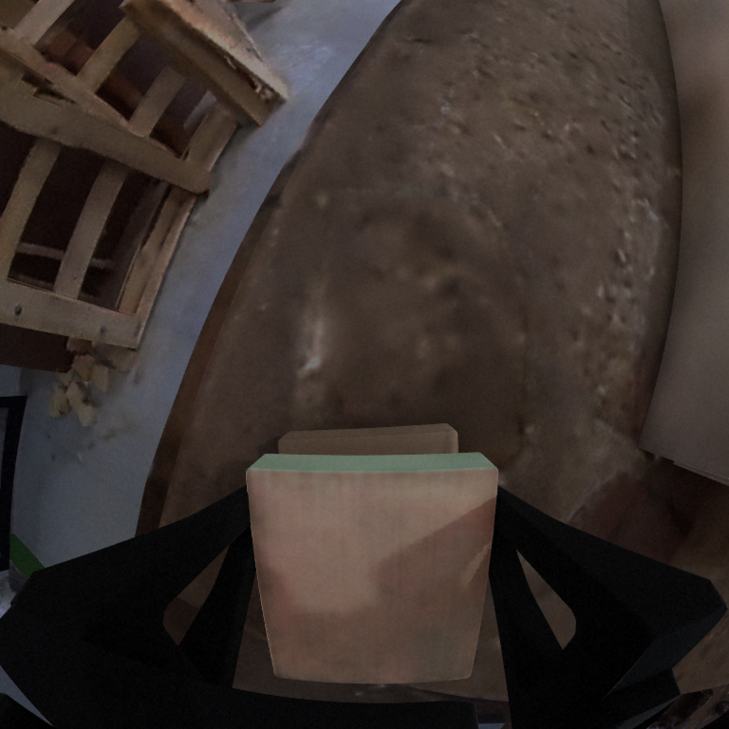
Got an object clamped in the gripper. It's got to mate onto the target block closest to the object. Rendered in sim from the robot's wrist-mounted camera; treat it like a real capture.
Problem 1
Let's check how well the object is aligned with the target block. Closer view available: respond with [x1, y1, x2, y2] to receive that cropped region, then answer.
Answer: [180, 300, 560, 680]
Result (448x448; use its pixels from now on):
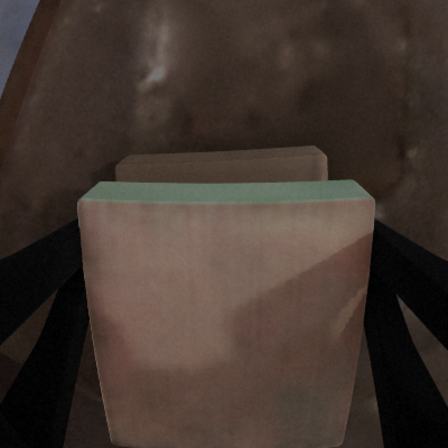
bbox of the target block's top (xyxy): [112, 152, 328, 371]
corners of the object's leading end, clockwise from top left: [96, 180], [357, 178], [332, 411], [122, 411]
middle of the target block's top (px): [226, 278]

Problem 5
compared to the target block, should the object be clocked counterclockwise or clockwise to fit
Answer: counterclockwise

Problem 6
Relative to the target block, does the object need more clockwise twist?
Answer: No.
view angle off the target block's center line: 27 degrees
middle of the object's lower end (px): [227, 318]
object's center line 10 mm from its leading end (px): [226, 337]
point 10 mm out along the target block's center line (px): [226, 291]
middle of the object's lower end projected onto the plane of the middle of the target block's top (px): [227, 279]

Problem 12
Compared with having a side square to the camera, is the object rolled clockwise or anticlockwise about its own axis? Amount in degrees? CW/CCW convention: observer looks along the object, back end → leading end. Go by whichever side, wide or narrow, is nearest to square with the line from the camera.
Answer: 1 degree anticlockwise

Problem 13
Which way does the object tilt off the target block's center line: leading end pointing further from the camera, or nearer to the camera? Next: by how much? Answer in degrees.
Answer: 1 degree nearer
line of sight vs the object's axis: 33 degrees
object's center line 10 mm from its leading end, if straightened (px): [226, 337]
